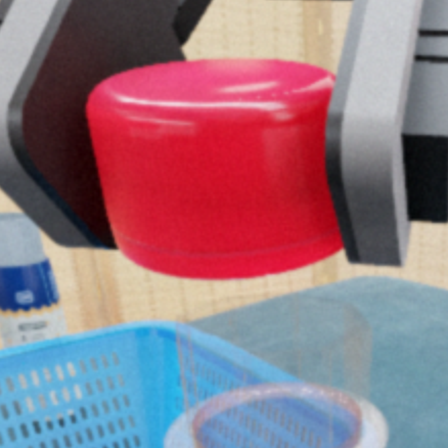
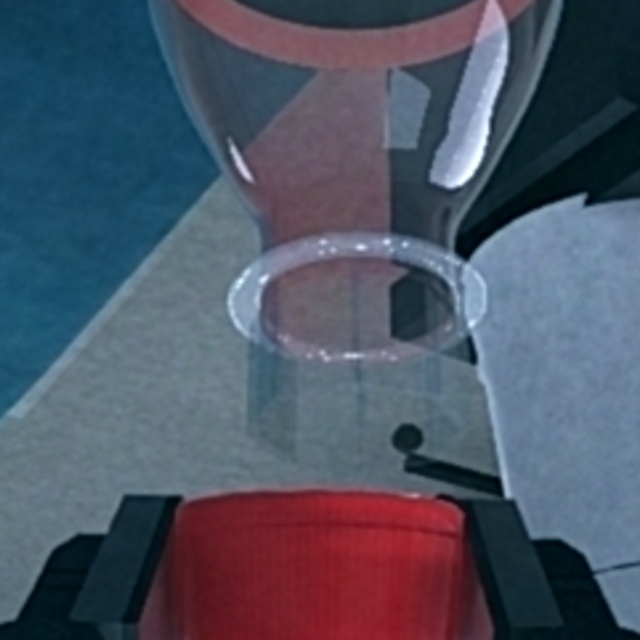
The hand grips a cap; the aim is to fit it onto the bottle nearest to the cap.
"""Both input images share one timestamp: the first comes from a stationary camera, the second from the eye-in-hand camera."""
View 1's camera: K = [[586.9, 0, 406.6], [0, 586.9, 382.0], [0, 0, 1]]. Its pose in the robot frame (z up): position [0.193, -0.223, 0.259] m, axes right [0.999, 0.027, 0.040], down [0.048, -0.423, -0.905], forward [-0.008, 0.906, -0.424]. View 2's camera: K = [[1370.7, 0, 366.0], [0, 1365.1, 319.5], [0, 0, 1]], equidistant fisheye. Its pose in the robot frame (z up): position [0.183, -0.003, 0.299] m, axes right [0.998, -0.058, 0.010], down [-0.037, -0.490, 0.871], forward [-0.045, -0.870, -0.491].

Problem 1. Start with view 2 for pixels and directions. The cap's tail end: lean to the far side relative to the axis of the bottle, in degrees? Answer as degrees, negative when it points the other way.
13

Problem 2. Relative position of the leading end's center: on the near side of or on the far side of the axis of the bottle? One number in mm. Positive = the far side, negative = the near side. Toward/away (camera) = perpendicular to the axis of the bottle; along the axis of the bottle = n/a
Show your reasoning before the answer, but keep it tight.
View 2: leading end at [319, 511], bottle at [359, 431]
View 1: leading end at [245, 225], bottle at [273, 320]
Let g be the gap along the axis, d the offset away from view 2's camera, and s the offset to the right in view 2
s ≈ -4.6 mm
In view 2 it looks 8.8 mm out along the axis: 0.91 g + 0.42 d + 0.01 s = 8.8
In view 1 it looks 12.8 mm out along the axis: 0.94 g - 0.31 d - 0.1 s = 12.8
Solving: g = 11.7 mm, d = -4.3 mm
Final answer: -4.3

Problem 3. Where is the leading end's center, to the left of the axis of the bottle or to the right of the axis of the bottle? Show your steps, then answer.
Leading end at [319, 511], bottle at [359, 431]
Gap along the axis ≈ 11.6 mm
Pushed straight on, it lands at [319, 416]
Its miss has a component of 39.6 px left
Scale that way ≈ 8.67 px/mm
Offset = 39.6 / 8.67 = 4.6 mm
Final answer: Left

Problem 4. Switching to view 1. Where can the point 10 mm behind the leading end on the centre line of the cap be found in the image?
[231, 147]

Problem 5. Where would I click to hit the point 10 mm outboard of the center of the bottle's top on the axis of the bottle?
[269, 246]

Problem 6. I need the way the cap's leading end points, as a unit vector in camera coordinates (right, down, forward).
[-0.01, 0.79, 0.62]

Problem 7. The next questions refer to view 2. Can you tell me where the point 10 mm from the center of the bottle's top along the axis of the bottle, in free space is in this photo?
[360, 511]

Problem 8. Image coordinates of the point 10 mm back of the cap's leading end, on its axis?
[318, 601]

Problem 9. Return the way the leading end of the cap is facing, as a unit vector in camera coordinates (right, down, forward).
[0.00, -0.96, 0.28]

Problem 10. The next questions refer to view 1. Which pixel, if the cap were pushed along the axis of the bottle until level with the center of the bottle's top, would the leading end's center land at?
[251, 308]

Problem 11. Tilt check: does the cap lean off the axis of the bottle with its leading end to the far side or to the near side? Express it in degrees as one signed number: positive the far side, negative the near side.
12

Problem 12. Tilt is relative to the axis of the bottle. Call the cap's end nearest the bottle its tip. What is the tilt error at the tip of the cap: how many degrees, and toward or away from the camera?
12° away from the camera
